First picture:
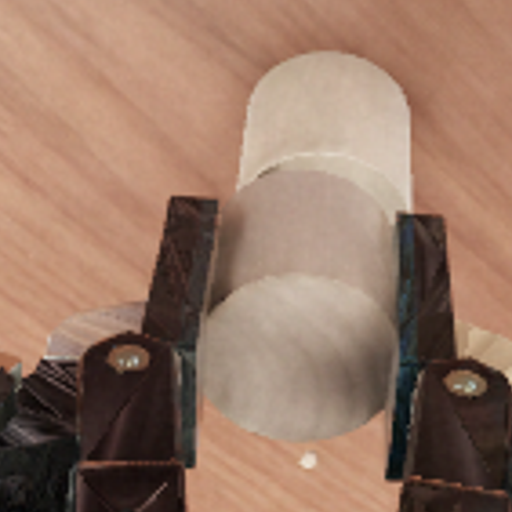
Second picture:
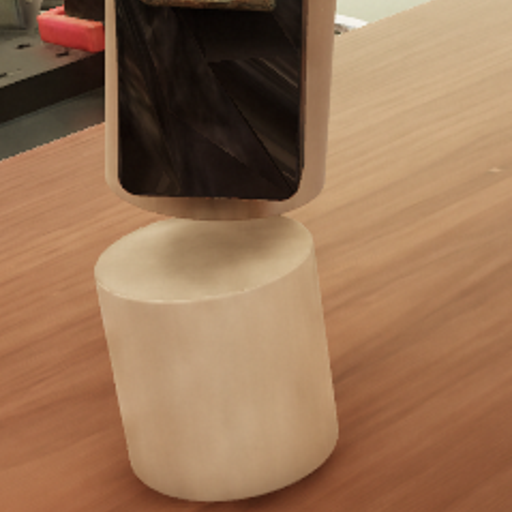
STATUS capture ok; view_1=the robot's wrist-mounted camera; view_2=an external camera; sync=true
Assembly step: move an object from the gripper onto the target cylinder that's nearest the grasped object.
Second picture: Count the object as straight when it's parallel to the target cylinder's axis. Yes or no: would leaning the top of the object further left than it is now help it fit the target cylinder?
yes
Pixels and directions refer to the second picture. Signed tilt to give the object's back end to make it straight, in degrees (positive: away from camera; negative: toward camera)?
+2°
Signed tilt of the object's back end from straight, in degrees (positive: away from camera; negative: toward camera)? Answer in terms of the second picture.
-2°
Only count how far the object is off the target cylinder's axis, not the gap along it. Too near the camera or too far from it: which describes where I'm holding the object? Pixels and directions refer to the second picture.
Too far from it.
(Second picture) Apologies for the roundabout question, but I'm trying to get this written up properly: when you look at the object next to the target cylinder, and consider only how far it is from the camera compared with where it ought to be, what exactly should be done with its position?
Move it closer to the camera
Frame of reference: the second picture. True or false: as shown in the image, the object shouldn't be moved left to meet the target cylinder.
False
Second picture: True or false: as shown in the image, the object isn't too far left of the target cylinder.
True
